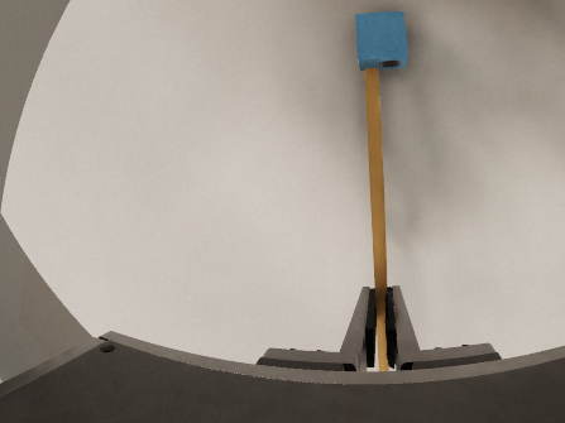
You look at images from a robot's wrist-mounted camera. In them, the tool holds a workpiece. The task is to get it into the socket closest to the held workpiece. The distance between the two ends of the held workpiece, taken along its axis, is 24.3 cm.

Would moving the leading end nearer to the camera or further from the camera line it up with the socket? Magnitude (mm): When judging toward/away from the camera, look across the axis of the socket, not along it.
Nearer, 3.0 mm
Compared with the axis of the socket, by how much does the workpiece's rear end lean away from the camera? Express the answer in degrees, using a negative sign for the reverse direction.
+3
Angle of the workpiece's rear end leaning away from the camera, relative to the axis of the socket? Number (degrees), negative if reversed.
+3
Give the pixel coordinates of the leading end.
(371, 68)
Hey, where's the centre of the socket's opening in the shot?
(389, 64)
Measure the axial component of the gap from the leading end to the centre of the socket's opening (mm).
1.0 mm
